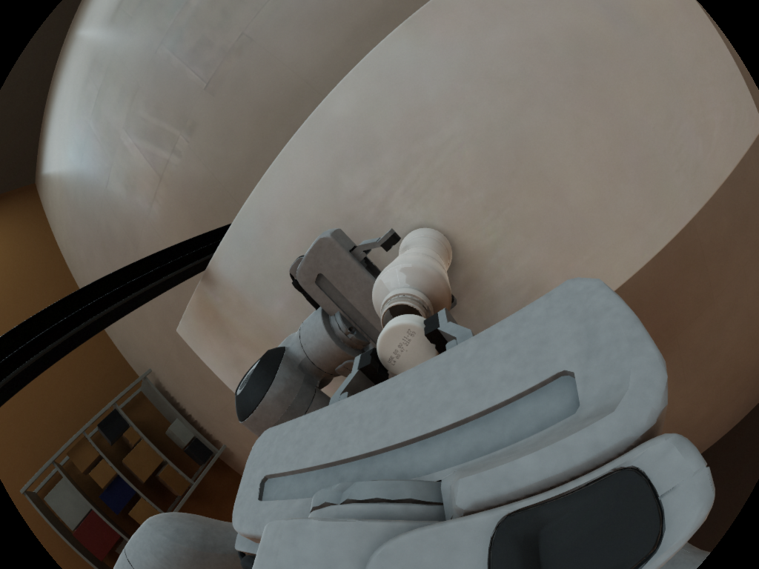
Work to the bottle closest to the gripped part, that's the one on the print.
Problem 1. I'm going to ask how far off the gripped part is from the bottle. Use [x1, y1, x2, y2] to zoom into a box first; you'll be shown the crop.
[350, 270, 470, 390]
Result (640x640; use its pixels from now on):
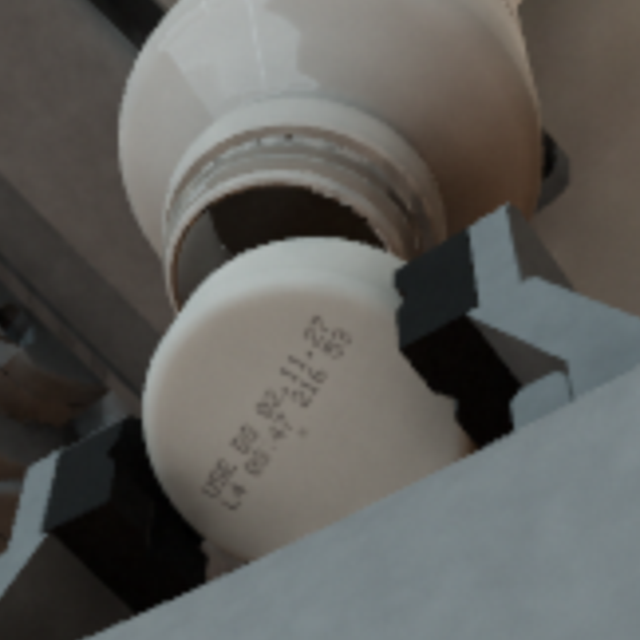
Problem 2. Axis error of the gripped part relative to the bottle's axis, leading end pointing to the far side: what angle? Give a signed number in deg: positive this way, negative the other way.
+10
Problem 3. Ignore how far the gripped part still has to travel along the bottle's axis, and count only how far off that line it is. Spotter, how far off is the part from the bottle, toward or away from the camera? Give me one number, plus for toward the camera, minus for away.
+3.0 mm
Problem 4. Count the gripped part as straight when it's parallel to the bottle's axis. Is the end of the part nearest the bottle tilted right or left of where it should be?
right
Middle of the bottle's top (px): (285, 288)
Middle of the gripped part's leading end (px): (323, 391)
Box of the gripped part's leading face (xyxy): [167, 236, 486, 535]
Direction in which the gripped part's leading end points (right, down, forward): [0.26, -0.20, 0.94]
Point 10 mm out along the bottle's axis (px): (272, 327)
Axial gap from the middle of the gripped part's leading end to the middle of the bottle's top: 24.8 mm
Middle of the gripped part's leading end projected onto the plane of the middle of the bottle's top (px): (351, 286)
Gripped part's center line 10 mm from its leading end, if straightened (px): (310, 440)
